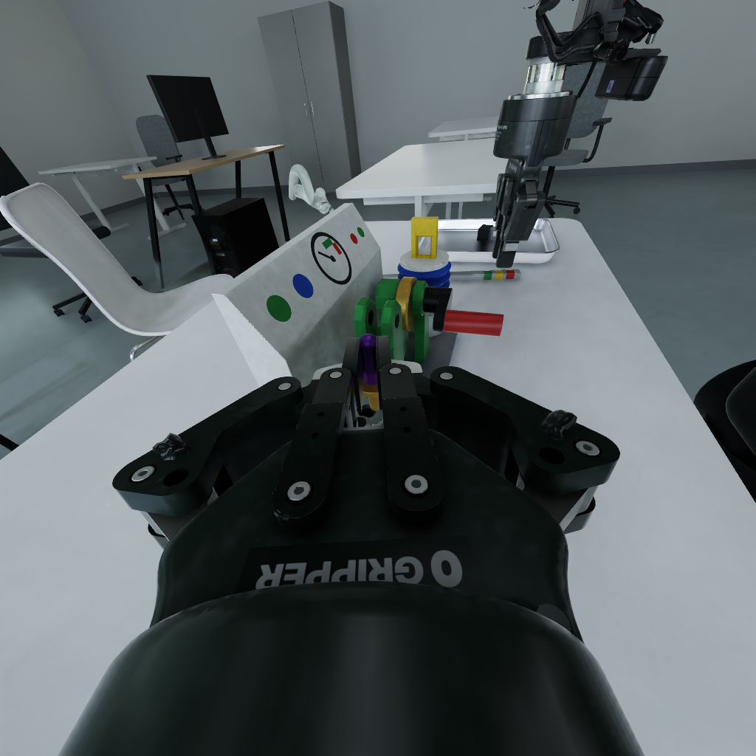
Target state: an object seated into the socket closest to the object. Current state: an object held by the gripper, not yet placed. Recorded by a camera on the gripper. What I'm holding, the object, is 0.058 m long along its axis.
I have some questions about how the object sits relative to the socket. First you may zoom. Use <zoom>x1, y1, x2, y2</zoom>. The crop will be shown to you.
<zoom>330, 360, 430, 460</zoom>
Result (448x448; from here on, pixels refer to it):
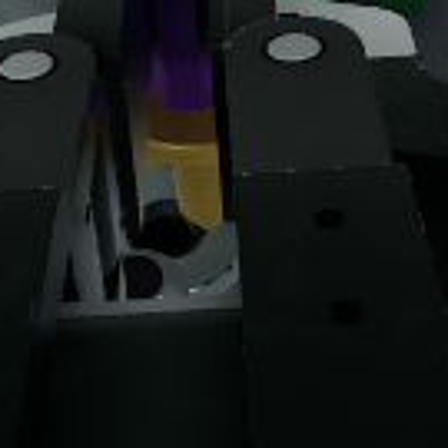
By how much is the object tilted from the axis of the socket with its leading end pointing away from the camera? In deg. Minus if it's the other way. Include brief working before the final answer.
If it were straight, the object would be seen about 41° from end-on
It's seen about 39° from end-on
Its rear end leans 41 - 39 = 2° toward the camera, so its leading end points away from the camera
Answer: 2
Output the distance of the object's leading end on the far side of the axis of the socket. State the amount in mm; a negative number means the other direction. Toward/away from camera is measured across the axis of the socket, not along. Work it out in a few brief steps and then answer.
Leading end at (208, 215), socket at (166, 228)
Gap along the axis ≈ 11.4 mm
Pushed straight in, it lands at (215, 265)
Its miss has a component of 44.1 px toward the camera
Scale that way ≈ 5.04 px/mm
Offset = 44.1 / 5.04 = 8.8 mm
Answer: -8.8
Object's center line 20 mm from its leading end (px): (196, 120)
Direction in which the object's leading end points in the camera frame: [0.07, 0.71, 0.70]
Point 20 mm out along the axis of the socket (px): (149, 138)
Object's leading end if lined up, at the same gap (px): (157, 179)
